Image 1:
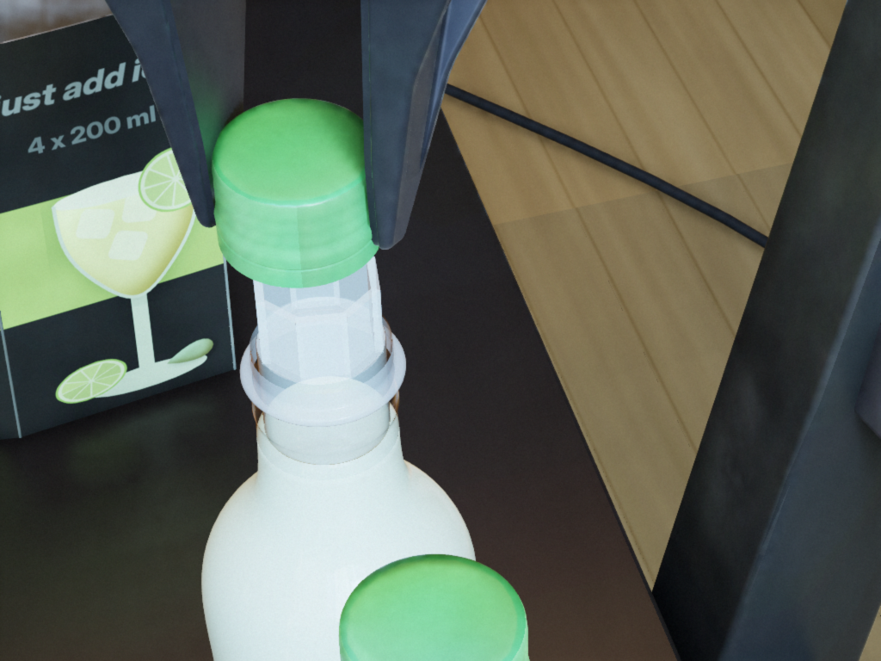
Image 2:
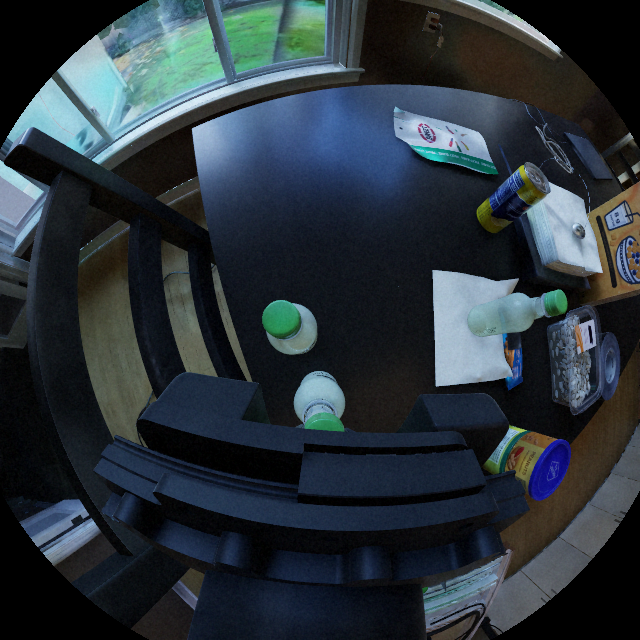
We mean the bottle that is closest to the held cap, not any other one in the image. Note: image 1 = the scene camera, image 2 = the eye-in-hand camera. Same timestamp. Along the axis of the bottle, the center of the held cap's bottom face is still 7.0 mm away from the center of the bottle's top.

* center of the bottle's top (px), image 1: (315, 279)
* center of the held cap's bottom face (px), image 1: (300, 230)
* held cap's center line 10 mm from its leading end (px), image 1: (297, 181)
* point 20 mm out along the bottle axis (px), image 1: (307, 178)
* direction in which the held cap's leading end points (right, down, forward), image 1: [0.02, 0.70, 0.71]
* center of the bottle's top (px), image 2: (320, 423)
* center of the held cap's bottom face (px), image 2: (323, 431)
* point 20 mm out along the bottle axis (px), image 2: (320, 433)
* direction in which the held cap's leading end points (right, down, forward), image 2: [0.01, 0.18, 0.98]
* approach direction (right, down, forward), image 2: [-0.01, 0.13, 0.99]
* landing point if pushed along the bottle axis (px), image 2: (323, 428)
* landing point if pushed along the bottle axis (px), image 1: (303, 265)
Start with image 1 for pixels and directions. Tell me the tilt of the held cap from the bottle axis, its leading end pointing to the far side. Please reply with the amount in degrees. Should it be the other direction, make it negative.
3
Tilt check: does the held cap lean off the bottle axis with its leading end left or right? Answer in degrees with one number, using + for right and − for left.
0
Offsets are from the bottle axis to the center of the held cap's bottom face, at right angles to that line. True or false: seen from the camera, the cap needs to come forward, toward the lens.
True
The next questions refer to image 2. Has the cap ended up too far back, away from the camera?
Yes
